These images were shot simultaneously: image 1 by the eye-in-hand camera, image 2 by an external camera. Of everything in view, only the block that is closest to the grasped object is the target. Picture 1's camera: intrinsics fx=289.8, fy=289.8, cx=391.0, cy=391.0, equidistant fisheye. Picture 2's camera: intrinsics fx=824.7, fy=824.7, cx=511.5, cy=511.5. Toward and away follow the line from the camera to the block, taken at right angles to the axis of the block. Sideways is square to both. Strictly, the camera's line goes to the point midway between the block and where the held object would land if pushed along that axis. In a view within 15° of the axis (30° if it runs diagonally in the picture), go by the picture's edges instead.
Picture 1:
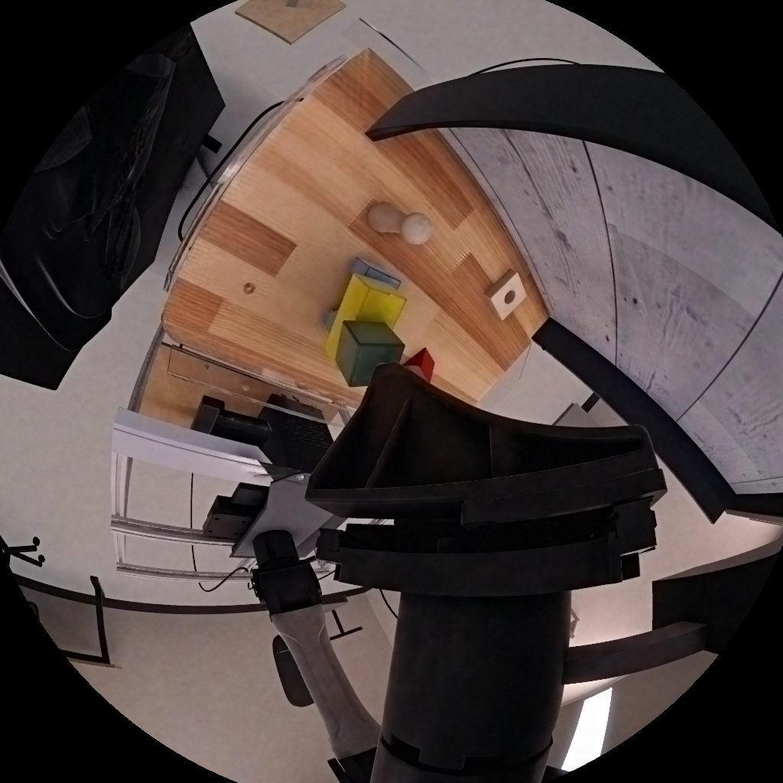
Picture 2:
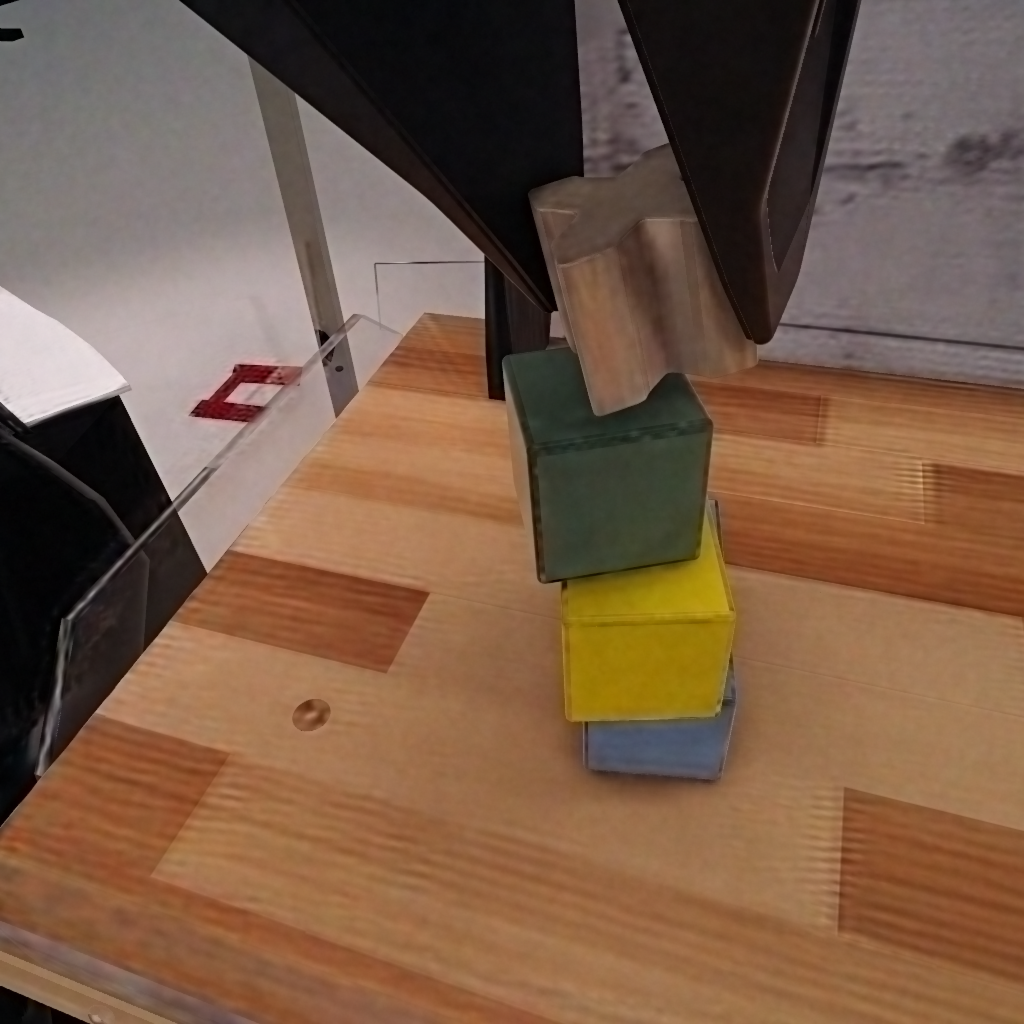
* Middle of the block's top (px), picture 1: (377, 366)
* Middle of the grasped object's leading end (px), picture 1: (393, 380)
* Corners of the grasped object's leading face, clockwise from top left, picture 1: (377, 361), (419, 365), (406, 397), (367, 395)
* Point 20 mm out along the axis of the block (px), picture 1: (392, 388)
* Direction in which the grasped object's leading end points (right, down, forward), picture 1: [-0.23, -0.65, 0.72]
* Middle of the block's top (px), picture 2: (601, 384)
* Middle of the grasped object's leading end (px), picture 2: (655, 348)
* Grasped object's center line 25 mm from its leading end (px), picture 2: (628, 195)
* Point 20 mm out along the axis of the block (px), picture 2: (602, 269)
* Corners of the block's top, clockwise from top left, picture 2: (500, 352), (663, 330), (718, 422), (526, 450)
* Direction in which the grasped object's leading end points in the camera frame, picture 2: [0.26, 0.68, 0.69]
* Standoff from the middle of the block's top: 8.1 mm
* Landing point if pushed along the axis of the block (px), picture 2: (653, 392)
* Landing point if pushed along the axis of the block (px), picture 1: (387, 372)
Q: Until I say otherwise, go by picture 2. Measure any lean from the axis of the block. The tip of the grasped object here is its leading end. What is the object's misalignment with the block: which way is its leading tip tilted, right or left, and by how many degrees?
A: Right, 11 degrees
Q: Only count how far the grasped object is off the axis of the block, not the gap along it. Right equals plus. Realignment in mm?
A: -8.4 mm
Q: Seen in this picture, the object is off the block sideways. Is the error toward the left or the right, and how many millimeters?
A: Toward the right, 8.4 mm
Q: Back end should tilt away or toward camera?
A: away
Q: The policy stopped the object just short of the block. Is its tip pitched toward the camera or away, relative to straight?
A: Its tip is pitched away from the camera.
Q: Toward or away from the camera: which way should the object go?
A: Away from the camera
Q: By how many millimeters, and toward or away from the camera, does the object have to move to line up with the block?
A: 2.1 mm away from the camera.
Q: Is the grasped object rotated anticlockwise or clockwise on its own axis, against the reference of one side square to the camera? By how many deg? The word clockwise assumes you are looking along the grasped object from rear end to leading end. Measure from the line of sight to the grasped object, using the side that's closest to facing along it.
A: Anticlockwise, 11 deg
